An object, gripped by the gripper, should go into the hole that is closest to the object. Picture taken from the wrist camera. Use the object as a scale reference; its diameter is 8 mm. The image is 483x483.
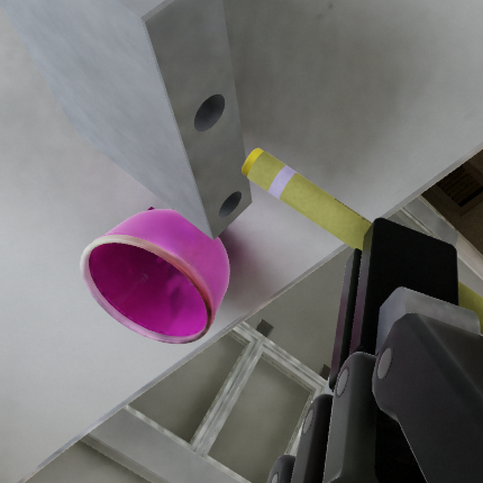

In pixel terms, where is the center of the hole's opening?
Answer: (209,113)
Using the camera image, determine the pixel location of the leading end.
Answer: (249,159)
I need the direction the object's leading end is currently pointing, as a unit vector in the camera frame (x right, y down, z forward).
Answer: [-0.83, -0.56, -0.05]
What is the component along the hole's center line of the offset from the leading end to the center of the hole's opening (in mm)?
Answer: 14.0 mm
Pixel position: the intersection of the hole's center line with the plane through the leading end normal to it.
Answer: (254,146)
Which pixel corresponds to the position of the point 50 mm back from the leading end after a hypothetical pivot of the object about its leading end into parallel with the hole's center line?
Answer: (416,285)
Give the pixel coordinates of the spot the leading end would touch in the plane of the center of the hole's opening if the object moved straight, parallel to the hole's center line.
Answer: (205,127)
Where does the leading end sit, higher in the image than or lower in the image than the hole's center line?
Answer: lower
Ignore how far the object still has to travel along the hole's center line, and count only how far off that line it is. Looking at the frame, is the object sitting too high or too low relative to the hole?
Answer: Too low
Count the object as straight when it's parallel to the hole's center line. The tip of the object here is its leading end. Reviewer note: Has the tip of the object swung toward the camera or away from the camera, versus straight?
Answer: The tip has swung 11° toward the camera.
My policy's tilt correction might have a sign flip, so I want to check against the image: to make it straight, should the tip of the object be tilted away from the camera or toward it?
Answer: The tip should be tilted away from the camera.
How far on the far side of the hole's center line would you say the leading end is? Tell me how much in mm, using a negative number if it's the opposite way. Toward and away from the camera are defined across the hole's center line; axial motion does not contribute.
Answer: +2.4
